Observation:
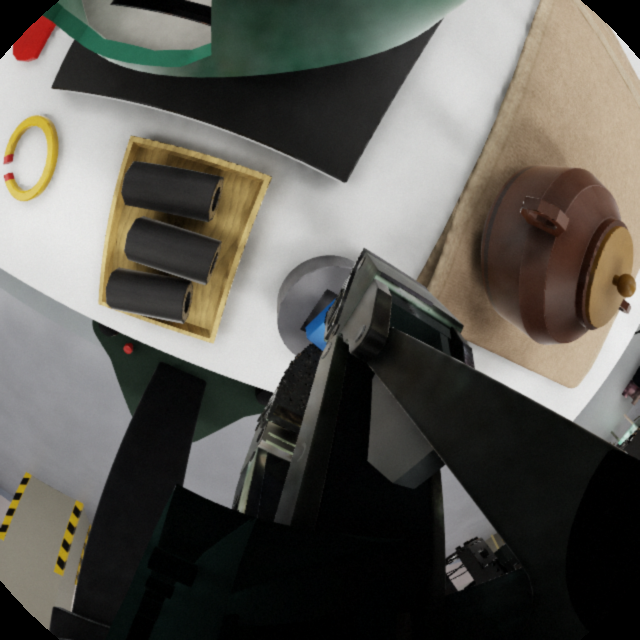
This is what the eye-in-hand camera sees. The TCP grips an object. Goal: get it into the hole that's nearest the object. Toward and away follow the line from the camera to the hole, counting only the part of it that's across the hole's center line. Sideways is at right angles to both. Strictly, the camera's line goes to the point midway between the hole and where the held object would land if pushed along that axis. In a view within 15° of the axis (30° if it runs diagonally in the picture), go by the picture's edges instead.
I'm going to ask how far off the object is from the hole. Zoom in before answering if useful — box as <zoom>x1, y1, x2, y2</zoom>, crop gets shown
<zoom>280, 260, 420, 400</zoom>
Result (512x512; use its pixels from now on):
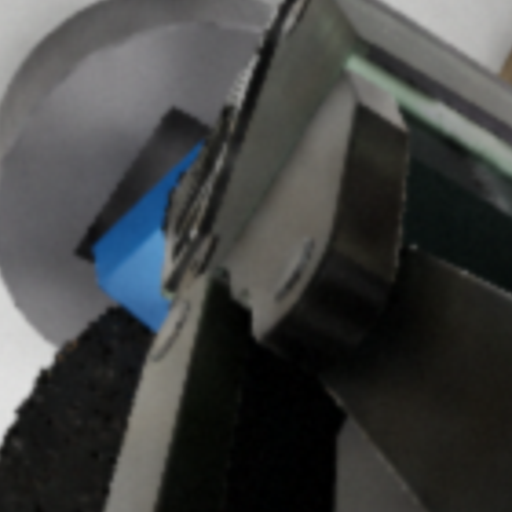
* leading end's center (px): (208, 240)
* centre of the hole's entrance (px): (197, 221)
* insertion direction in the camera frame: [-0.14, -0.47, 0.87]
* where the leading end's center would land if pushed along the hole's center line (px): (203, 227)
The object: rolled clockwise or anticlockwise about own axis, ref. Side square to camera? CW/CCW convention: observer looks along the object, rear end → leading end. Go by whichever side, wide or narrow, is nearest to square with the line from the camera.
anticlockwise
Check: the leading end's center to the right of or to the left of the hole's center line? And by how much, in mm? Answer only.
0.5 mm right
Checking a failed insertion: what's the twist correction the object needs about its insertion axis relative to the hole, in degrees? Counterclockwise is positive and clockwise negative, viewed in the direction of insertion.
12°
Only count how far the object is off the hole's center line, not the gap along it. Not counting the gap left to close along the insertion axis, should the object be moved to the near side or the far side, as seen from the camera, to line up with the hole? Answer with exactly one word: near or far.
near
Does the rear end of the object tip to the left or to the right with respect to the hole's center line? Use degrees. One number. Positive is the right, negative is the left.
-1
